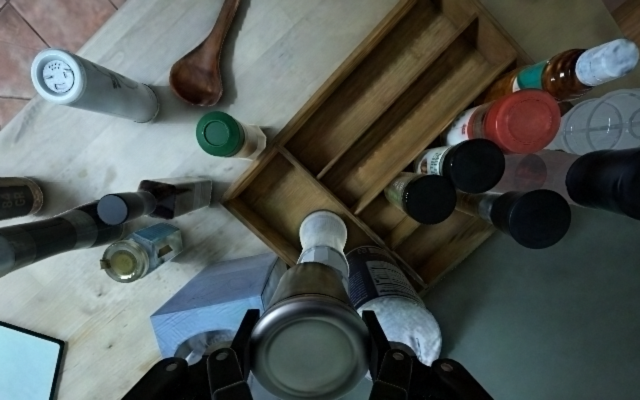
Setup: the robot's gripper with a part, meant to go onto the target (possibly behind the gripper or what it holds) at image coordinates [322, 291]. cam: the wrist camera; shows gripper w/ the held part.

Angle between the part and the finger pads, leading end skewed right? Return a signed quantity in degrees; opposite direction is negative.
0
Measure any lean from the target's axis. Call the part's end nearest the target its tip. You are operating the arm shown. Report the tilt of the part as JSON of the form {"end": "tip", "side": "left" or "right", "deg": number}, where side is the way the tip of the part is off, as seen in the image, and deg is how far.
{"end": "tip", "side": "left", "deg": 3}
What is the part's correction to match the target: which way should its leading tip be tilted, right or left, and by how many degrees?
Right, 3 degrees
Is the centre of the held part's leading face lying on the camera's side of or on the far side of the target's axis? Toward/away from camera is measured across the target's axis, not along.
Camera's side
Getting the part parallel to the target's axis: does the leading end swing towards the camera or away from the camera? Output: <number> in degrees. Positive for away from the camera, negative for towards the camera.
4
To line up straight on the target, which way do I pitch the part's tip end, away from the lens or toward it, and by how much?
Away from the lens, 4°
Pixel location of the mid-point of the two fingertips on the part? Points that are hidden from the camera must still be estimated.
(310, 319)
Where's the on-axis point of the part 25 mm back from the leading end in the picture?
(310, 313)
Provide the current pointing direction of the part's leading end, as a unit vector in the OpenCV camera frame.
[-0.03, -0.22, 0.98]
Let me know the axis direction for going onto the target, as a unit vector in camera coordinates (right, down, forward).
[0.02, -0.14, 0.99]
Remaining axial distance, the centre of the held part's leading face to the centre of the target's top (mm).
4.6 mm
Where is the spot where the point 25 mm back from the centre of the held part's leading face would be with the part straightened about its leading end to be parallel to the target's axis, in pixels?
(308, 310)
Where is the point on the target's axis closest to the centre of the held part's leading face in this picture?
(322, 294)
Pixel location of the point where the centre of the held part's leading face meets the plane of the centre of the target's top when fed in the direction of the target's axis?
(311, 288)
